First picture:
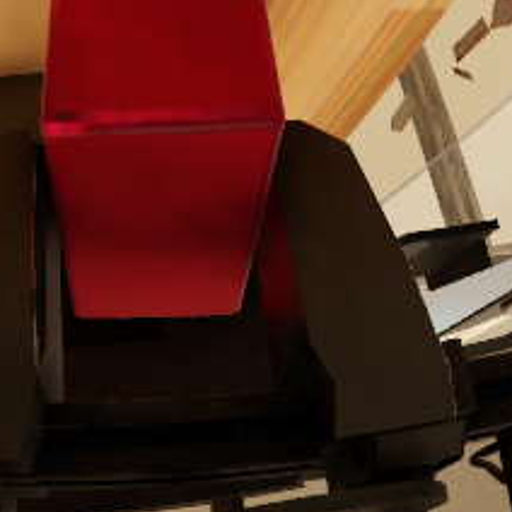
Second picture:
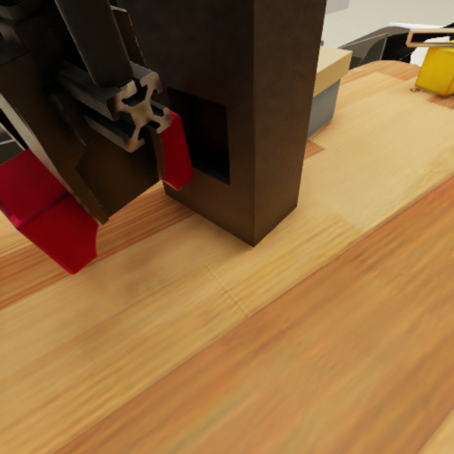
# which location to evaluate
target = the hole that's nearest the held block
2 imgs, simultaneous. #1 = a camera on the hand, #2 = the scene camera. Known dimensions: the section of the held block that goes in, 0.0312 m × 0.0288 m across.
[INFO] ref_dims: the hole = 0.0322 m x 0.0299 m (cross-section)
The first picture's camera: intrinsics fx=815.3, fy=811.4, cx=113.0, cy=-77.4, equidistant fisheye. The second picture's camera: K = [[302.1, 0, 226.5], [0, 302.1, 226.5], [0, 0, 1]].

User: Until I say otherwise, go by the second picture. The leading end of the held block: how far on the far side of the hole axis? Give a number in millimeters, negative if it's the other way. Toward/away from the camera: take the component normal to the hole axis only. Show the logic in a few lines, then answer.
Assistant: The second picture: leading end at (165,134), hole at (199,137)
The first picture: leading end at (154,244), hole at (77,266)
Let g be the gap along the axis, d the offset away from the second picture's camera, and s the offset downward in the second picture
s ≈ -7.2 mm
In the second picture it looks 11.4 mm out along the axis: 0.82 g + 0.57 d + 0.02 s = 11.4
In the first picture it looks 14.7 mm across the axis (right is positive): 0.91 d - 0.42 s = 14.7
Solving: g = 5.2 mm, d = 12.8 mm
Final answer: 12.8

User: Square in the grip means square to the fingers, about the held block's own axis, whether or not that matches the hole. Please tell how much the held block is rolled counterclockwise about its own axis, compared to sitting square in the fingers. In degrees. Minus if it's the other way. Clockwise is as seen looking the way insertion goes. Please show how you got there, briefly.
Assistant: Across its leading end, its midline runs from (154,99) to (173,162)
Square in the fingers, that would run from (153,98) to (174,163)
So it's rolled about 2° clockwise
Final answer: -2

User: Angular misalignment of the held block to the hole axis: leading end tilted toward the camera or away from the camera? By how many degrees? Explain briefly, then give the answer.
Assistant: If it were straight, the held block would be seen about 60° from end-on
It's seen about 66° from end-on
Its tail end leans 66 - 60 = 6° away from the camera, so its leading end points toward the camera
Final answer: Toward, 6°

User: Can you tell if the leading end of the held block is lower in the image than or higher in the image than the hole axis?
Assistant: Higher

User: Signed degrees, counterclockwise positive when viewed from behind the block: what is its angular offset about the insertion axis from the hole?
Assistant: -6

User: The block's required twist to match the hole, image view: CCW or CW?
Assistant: CCW
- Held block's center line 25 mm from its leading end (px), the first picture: (156,174)
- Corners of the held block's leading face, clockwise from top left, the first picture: (78,175), (226,172), (239,316), (74,320)
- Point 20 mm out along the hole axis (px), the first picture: (68,231)
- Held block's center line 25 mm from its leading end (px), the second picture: (114,169)
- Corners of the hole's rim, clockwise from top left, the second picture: (165,85), (225,105), (230,186), (180,160)
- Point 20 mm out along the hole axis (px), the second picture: (158,161)
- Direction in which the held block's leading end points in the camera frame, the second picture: [0.67, -0.64, 0.38]
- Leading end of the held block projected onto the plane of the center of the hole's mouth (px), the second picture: (174,129)
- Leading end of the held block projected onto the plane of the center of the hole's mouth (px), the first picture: (154,252)
